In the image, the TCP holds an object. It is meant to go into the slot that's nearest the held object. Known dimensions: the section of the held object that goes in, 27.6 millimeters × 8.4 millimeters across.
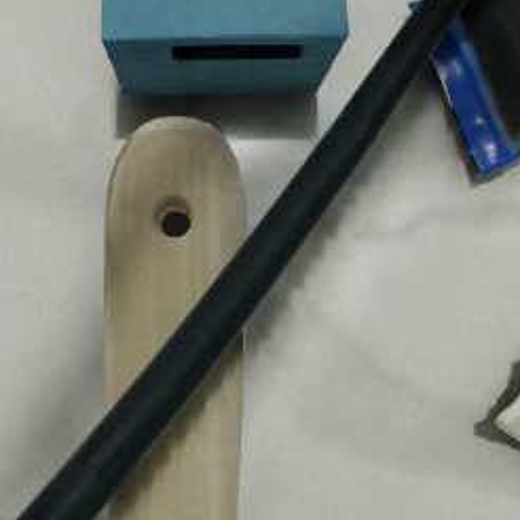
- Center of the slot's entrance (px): (238, 52)
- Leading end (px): (178, 119)
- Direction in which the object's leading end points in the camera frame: [0.03, -0.99, 0.14]
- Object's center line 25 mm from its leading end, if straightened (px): (181, 243)
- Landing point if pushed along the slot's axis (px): (178, 45)
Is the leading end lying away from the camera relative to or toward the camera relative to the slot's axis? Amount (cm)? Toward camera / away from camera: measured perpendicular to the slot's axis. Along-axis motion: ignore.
Toward, 0.50 cm
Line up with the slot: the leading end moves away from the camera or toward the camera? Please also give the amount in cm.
Away, 0.50 cm
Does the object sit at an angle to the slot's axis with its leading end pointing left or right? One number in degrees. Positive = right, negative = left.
3
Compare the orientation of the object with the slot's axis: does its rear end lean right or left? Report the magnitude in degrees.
Left, 3°
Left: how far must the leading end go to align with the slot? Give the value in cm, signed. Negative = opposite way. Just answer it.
-1.26
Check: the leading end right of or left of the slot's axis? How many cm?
Left, 1.26 cm
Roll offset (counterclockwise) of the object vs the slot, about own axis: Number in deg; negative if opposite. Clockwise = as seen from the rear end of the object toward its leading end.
-2
